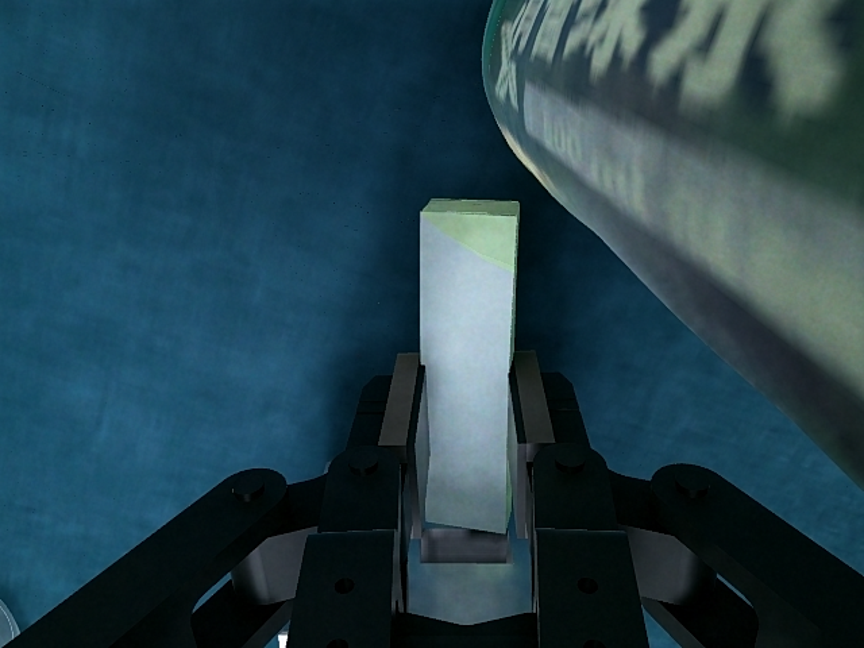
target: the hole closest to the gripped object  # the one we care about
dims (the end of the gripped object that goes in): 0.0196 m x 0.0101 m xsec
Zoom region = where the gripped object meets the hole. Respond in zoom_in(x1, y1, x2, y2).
zoom_in(260, 150, 710, 600)
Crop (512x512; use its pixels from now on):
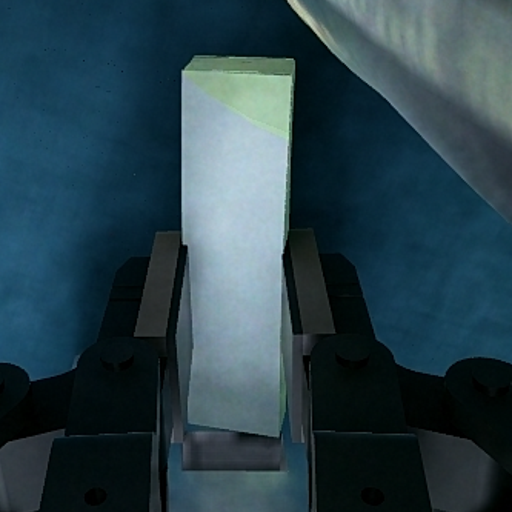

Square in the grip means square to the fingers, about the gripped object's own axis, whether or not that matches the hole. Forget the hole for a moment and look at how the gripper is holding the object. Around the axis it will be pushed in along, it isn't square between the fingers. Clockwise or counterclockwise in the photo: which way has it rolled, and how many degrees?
clockwise, 13 degrees

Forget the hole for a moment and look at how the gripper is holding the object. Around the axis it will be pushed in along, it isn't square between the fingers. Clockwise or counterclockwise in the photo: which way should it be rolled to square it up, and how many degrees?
counterclockwise, 13 degrees

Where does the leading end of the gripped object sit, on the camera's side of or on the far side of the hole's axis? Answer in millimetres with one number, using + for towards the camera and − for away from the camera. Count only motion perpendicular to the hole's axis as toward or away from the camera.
-5.1

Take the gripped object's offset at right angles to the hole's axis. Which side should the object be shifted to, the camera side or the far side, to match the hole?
The camera side, 5.1 mm.

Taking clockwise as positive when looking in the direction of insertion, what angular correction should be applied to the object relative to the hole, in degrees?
-15°

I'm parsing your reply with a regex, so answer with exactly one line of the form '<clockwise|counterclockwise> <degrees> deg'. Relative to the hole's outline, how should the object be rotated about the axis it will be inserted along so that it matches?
counterclockwise 15 deg

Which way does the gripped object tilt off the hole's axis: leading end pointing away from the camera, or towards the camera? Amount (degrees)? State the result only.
0°

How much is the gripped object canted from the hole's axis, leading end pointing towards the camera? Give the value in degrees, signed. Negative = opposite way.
0

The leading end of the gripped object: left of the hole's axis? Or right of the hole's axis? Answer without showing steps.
Right

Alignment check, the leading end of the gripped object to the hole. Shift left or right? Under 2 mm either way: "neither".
neither

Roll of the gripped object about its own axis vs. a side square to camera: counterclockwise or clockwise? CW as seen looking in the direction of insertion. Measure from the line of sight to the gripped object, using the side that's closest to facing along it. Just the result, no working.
Clockwise

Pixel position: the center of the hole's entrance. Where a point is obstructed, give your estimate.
x=232, y=450

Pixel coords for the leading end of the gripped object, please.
x=237, y=417

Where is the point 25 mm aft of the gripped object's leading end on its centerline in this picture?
x=238, y=313

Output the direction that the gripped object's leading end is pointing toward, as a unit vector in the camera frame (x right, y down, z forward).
[0.01, 0.93, 0.36]

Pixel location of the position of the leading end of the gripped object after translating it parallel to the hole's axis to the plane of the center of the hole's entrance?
x=237, y=434

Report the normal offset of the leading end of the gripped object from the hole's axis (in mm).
5.1
